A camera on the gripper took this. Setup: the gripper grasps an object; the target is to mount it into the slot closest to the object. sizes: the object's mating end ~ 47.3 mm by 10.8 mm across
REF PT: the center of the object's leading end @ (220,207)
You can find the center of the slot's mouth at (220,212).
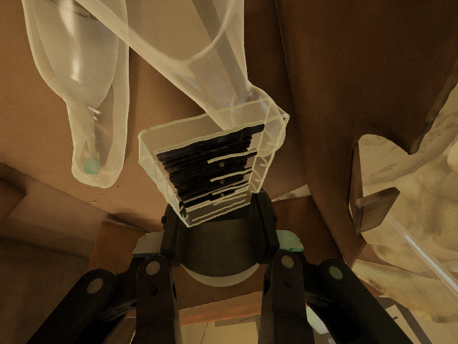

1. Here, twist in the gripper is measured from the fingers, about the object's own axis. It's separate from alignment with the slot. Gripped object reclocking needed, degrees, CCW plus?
-20.0°
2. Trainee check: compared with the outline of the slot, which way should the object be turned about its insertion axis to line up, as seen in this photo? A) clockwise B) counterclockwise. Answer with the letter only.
A
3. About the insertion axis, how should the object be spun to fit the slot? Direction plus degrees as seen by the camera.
CW 15.6°
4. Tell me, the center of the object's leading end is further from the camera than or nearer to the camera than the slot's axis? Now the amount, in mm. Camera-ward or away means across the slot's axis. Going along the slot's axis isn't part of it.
Nearer, 0.1 mm
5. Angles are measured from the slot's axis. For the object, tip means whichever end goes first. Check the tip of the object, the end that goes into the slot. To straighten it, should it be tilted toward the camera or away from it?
Toward the camera
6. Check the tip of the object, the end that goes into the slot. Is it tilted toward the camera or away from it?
Away from it
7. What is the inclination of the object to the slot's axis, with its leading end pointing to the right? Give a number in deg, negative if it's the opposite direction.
-0.3
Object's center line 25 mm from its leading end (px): (219,192)
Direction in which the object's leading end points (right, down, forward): [-0.03, 0.51, 0.86]
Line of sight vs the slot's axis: 27.0°
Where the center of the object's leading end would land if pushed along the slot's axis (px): (220,213)
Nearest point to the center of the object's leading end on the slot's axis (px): (219,207)
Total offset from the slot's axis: 0.3 mm
